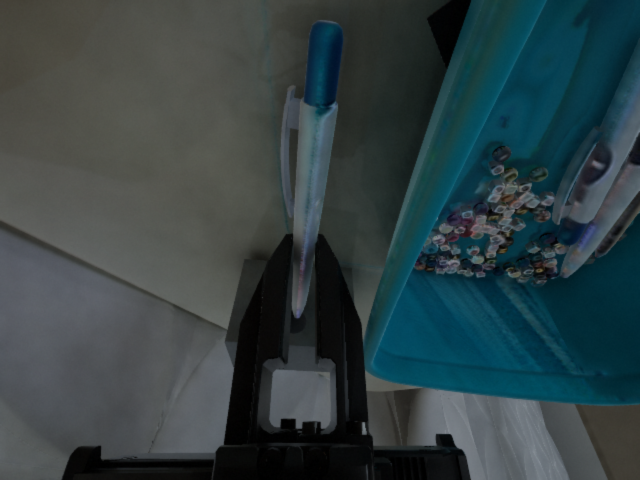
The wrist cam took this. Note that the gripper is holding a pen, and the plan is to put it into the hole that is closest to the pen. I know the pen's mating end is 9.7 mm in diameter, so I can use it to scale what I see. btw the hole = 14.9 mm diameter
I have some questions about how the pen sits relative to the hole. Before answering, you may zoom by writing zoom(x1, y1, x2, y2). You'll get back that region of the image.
zoom(240, 250, 340, 350)
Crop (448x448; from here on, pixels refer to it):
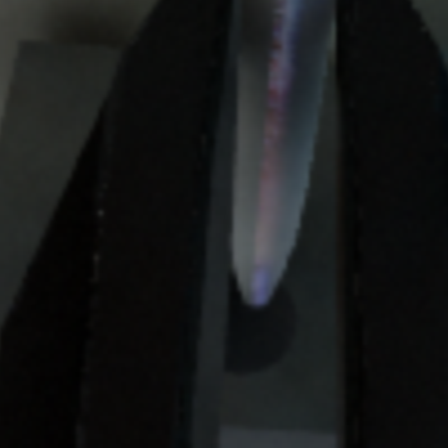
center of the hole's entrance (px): (242, 320)
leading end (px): (256, 295)
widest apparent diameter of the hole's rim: 111 px
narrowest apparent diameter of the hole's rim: 104 px
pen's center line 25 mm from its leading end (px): (266, 191)
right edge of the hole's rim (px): (297, 326)
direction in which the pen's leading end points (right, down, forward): [-0.11, 0.70, 0.71]
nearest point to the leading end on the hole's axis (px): (242, 313)
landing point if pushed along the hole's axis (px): (255, 303)
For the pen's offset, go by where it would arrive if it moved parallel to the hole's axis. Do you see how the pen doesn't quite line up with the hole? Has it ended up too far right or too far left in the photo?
It's ended up too far right.
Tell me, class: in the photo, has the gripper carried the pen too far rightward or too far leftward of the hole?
It has carried it too far rightward.
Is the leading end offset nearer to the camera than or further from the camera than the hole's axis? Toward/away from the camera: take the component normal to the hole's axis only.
further
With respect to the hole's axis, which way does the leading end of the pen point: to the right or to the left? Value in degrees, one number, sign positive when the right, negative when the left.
1
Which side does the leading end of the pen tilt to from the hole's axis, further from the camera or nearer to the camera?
nearer
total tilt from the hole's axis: 3 degrees
